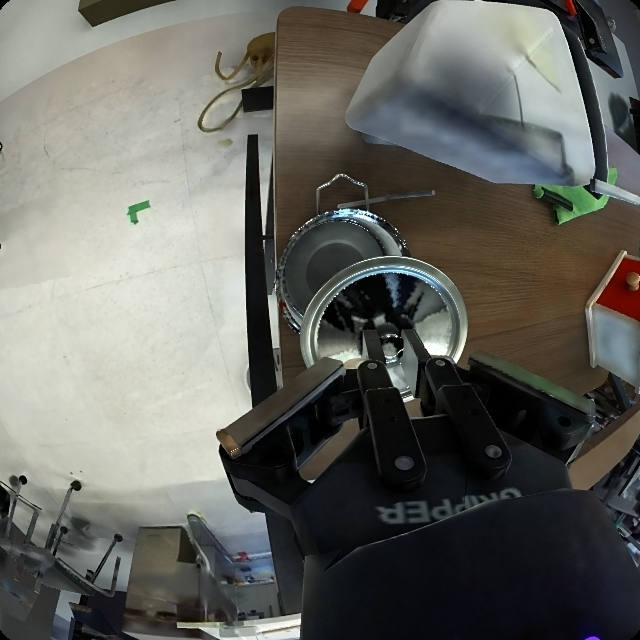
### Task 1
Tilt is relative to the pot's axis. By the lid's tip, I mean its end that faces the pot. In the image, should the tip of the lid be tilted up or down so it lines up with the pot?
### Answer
down

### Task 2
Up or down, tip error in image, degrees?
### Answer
Up 6°

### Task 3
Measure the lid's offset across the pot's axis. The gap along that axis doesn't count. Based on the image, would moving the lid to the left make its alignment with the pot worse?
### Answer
No

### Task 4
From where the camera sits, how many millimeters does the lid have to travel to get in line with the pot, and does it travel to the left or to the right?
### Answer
9 mm, to the left

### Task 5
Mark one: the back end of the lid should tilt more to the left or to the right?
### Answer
right

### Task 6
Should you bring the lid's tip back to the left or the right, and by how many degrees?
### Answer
The left, 13°

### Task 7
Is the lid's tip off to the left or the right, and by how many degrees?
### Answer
The right, 13°

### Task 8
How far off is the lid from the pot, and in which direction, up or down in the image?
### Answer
23 mm down

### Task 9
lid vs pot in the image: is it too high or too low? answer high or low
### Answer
low

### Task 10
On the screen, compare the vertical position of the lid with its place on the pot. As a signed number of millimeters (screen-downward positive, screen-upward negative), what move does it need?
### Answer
-23 mm
